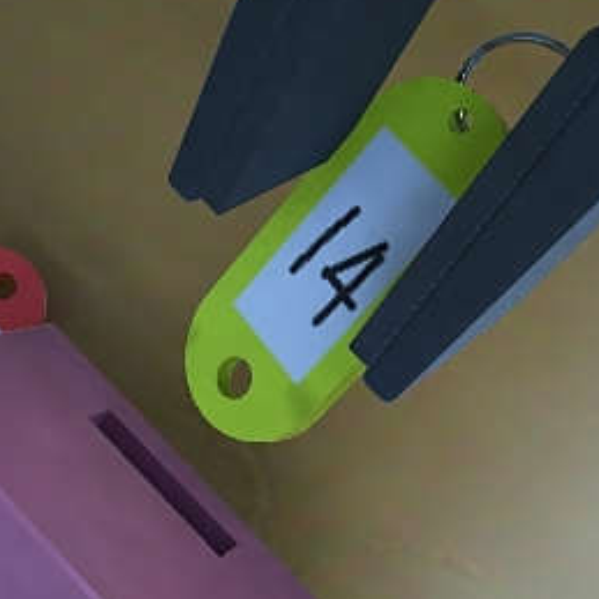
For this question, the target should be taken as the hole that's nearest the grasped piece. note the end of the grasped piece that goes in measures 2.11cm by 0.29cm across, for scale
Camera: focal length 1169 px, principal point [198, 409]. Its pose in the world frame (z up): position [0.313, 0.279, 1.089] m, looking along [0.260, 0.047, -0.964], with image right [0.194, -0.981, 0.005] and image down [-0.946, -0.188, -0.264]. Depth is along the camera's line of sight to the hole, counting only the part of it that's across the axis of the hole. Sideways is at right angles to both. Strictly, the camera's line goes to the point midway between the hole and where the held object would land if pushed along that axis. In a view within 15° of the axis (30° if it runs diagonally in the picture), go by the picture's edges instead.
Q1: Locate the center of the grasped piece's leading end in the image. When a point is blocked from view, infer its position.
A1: [209, 414]

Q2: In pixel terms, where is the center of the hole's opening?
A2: [163, 481]

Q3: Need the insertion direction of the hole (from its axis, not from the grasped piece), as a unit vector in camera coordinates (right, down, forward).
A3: [-0.61, 0.69, 0.39]

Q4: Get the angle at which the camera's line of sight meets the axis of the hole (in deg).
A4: 63.0

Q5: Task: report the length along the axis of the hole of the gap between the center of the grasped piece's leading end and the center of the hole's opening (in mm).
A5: 9.9

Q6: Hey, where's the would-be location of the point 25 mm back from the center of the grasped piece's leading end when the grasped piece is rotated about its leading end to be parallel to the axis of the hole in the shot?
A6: [340, 267]

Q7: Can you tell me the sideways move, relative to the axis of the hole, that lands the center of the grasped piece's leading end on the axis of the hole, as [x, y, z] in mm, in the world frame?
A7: [-2.1, -0.7, 1.8]

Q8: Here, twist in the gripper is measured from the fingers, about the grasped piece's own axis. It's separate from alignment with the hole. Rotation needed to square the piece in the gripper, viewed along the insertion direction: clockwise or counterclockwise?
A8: Counterclockwise

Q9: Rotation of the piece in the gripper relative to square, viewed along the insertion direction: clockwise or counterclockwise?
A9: Clockwise

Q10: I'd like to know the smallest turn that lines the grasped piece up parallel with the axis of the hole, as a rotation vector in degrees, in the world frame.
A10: [1, 1, 0]

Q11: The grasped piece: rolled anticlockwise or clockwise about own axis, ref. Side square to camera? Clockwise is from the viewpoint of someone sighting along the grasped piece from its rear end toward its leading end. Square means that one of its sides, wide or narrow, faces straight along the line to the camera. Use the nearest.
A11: Clockwise

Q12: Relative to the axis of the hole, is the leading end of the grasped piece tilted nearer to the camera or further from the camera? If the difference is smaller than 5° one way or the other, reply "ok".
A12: ok

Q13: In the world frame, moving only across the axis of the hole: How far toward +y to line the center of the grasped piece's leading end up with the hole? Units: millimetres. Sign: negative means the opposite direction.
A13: -0.7

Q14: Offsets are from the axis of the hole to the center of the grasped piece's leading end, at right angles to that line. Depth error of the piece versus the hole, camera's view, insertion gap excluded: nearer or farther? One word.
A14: farther

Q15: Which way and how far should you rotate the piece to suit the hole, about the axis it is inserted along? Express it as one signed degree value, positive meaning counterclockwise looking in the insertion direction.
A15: +17.3°

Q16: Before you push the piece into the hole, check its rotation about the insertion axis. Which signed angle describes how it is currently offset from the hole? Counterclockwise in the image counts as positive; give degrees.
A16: -17.3°
